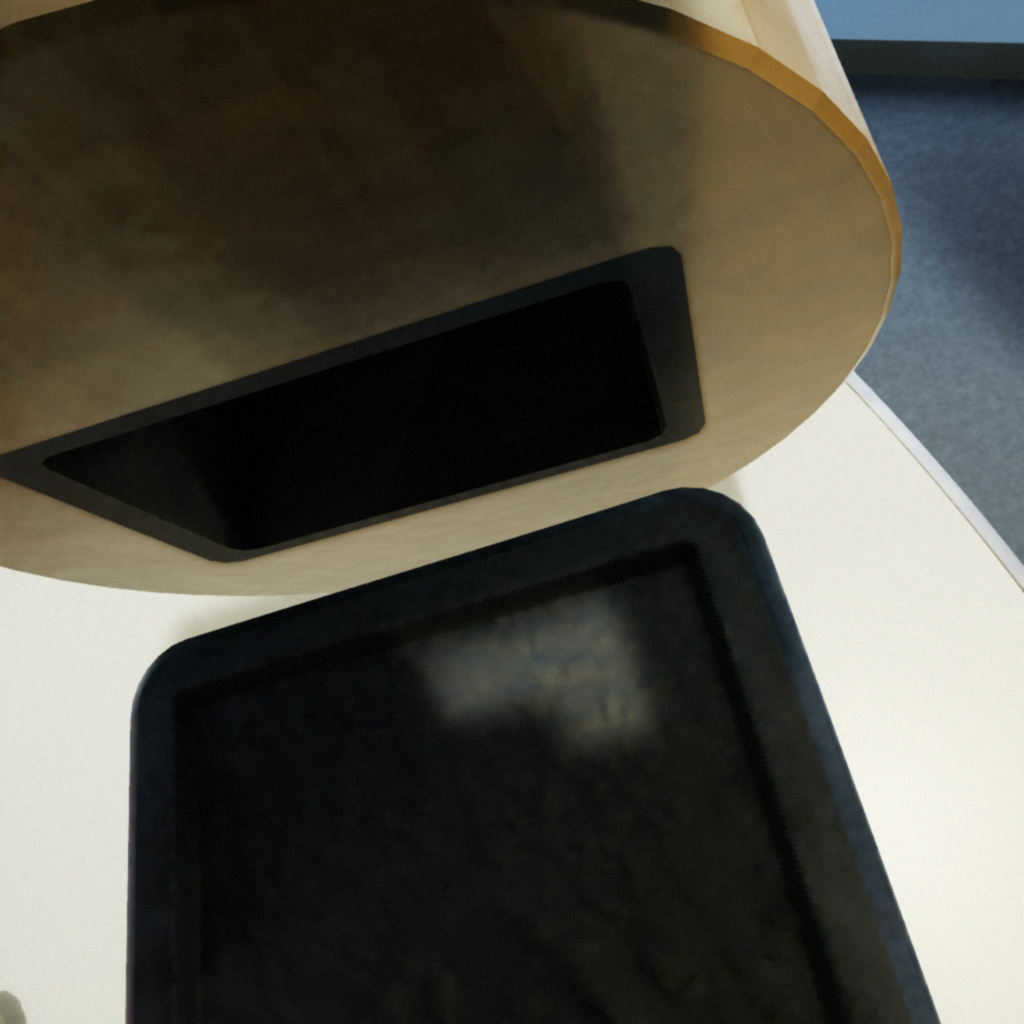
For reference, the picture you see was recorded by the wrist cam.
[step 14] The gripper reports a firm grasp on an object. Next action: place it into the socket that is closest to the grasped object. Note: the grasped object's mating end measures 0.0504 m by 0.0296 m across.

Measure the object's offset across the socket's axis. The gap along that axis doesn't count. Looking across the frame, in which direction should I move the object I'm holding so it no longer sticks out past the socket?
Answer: To the left.

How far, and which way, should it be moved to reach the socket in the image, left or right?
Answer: 5.6 mm left

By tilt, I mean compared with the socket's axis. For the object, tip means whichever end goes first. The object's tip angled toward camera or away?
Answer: away

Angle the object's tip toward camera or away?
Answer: toward

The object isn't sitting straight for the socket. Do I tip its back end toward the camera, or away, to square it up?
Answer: Away
